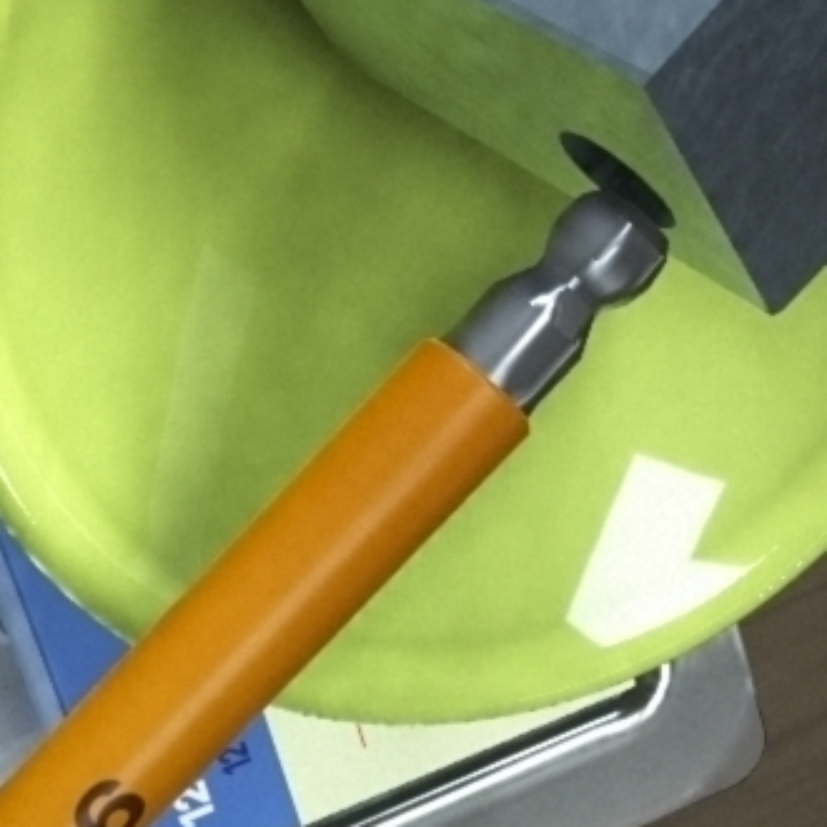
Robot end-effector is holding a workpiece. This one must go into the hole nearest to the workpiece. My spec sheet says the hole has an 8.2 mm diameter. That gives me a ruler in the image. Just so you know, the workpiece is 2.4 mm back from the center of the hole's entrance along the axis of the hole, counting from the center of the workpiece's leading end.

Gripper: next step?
Move the workpiece 2.1 mm left and 6.9 mm to the far side. Then push it straight in.

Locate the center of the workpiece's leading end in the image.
(636, 217)

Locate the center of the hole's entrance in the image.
(616, 180)

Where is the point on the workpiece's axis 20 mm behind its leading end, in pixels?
(369, 496)

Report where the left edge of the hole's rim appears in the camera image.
(560, 133)

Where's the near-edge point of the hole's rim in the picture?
(628, 166)

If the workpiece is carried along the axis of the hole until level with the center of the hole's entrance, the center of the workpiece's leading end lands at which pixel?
(669, 182)
